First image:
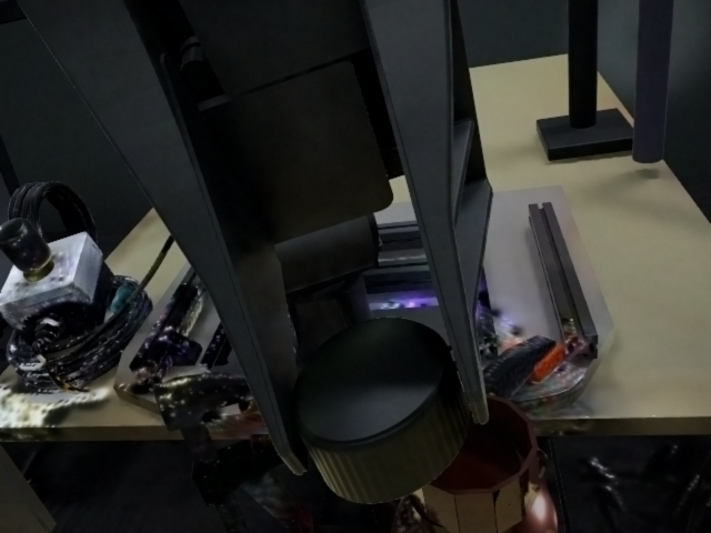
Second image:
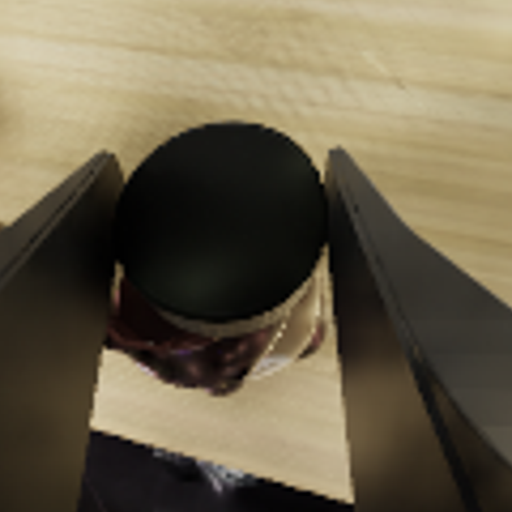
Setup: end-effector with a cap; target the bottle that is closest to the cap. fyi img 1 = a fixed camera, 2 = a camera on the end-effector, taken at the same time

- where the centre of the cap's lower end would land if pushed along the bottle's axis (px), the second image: [234, 248]
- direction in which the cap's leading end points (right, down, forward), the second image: [0.10, 0.24, 0.97]
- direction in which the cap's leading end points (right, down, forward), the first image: [0.31, 0.79, 0.54]

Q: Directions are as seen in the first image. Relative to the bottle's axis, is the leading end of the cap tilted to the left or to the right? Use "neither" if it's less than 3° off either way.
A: right

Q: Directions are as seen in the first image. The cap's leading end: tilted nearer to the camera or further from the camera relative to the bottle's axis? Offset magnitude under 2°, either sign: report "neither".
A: further
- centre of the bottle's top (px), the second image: [153, 272]
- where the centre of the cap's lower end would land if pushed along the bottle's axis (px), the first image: [401, 466]
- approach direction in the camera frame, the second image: [0.23, 0.19, 0.95]
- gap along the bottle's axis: 11.5 mm
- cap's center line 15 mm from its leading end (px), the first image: [376, 391]
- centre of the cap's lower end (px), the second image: [223, 239]
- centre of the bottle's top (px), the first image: [468, 438]
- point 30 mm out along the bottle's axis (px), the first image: [456, 347]

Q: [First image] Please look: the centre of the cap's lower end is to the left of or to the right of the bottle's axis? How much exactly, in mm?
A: 17.6 mm left

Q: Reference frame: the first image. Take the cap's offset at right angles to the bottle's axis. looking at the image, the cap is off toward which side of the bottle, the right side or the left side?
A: the left side
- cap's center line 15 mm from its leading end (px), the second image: [218, 219]
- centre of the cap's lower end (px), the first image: [394, 434]
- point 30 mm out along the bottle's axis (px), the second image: [104, 249]

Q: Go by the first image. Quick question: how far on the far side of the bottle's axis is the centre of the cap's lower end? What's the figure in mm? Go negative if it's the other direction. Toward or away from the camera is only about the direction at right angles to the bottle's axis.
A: -5.7

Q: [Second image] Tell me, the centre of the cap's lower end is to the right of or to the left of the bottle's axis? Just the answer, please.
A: right

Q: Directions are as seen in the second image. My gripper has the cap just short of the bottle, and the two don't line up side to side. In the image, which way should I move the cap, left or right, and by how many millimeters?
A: Left, 17.9 mm
